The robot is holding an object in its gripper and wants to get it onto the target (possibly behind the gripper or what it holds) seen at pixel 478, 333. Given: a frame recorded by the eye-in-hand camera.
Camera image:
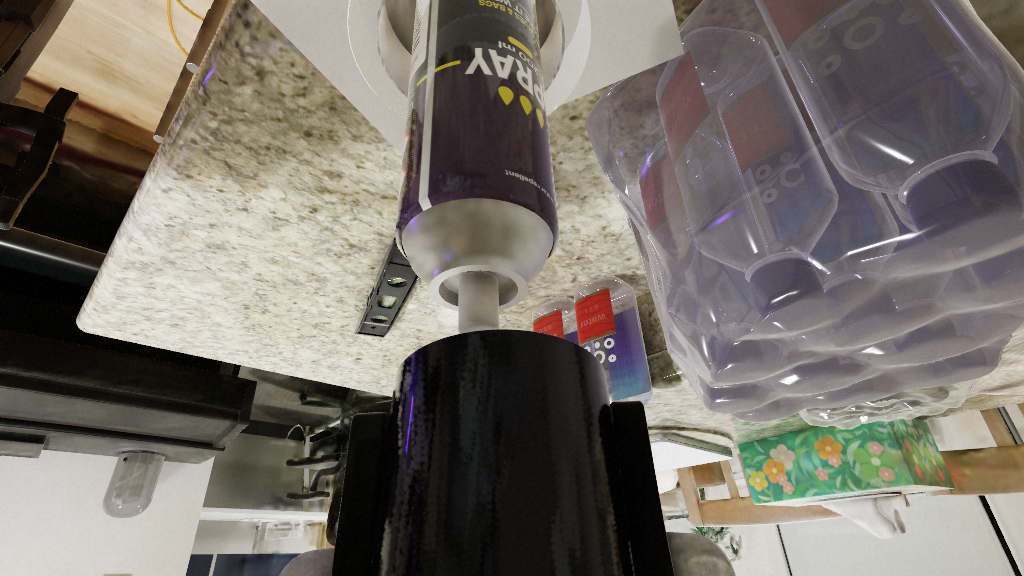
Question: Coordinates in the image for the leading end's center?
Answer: [500, 387]
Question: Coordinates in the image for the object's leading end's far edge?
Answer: [499, 430]
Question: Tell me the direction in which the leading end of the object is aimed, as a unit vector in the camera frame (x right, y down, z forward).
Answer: [-0.02, -0.78, 0.63]
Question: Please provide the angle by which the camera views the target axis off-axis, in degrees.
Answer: 65.7°
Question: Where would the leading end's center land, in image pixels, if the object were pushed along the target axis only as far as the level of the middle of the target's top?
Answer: [498, 315]
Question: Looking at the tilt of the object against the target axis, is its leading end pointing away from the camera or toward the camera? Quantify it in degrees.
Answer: Away, 9.6°
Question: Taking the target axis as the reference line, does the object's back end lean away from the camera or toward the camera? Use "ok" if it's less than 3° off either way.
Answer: Toward
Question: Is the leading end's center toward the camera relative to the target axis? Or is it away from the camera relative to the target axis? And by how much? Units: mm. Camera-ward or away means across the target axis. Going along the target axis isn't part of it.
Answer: Toward, 12 mm
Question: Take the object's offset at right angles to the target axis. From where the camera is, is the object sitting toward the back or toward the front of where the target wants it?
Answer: front
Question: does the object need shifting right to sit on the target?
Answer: no
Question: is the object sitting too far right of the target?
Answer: yes
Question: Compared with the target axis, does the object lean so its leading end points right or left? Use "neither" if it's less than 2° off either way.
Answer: neither
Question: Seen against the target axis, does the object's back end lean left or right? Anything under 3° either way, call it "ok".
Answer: ok
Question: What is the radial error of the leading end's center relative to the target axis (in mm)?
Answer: 13 mm
